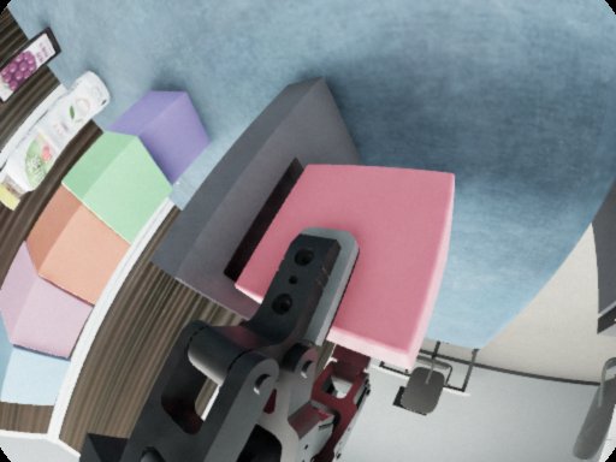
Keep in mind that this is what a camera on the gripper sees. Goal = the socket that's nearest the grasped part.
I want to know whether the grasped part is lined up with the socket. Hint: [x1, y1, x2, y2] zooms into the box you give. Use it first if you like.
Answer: [170, 90, 540, 460]
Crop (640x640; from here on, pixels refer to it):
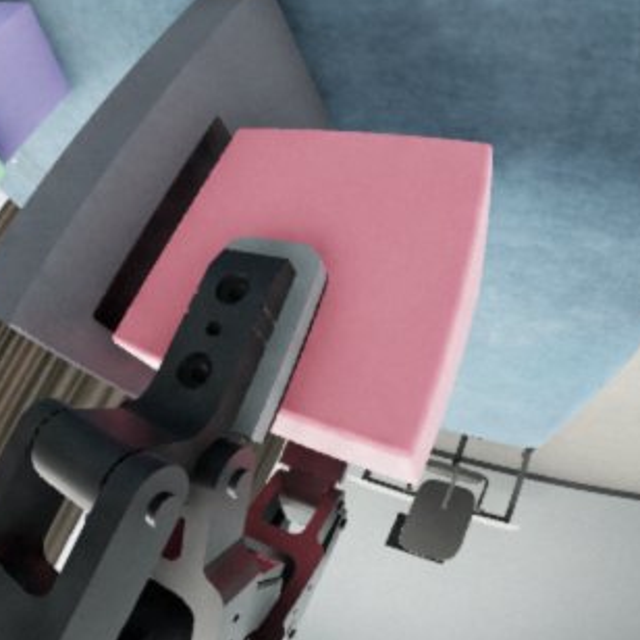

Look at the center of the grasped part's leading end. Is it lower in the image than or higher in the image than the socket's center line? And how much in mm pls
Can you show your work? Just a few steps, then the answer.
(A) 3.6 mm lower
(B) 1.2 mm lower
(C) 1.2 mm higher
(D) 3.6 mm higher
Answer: Leading end at (231, 286), socket at (220, 272)
Gap along the axis ≈ 5.4 mm
Pushed straight in, it lands at (218, 283)
Its miss has a component of 11.1 px down in the image
Scale that way ≈ 3.12 px/mm
Offset = 11.1 / 3.12 = 3.6 mm
Final answer: A

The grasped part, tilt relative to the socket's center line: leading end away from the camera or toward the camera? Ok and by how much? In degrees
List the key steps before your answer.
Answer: Leading end at (231, 286)
50 mm back along its center line: (384, 328)
If it were straight, that would be at (383, 322)
The difference has a component of 3.1 px away from the camera
At about 1.04 px/mm, that's 3.1 / 1.04 = 3.0 mm
Its back end leans asin(3.0 / 50) = 3° that way, so its leading end points toward the camera
Final answer: Toward, 3°

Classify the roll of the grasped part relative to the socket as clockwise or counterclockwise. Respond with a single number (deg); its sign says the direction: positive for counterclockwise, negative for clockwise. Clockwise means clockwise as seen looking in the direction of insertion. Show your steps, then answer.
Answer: Across its leading end, its midline runs from (180, 385) to (275, 201)
Matched to the socket, that would run from (180, 385) to (275, 201)
So it's rolled about 0°
Final answer: 0

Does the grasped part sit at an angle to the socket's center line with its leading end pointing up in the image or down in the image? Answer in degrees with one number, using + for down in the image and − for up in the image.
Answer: -2

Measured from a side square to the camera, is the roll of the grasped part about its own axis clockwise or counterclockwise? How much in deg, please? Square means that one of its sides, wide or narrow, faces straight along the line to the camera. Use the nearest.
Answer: Clockwise, 21°
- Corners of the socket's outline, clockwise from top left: (217, 114), (297, 245), (223, 404), (91, 317)
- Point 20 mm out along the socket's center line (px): (272, 284)
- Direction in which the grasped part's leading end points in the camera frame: [-0.82, -0.18, 0.54]
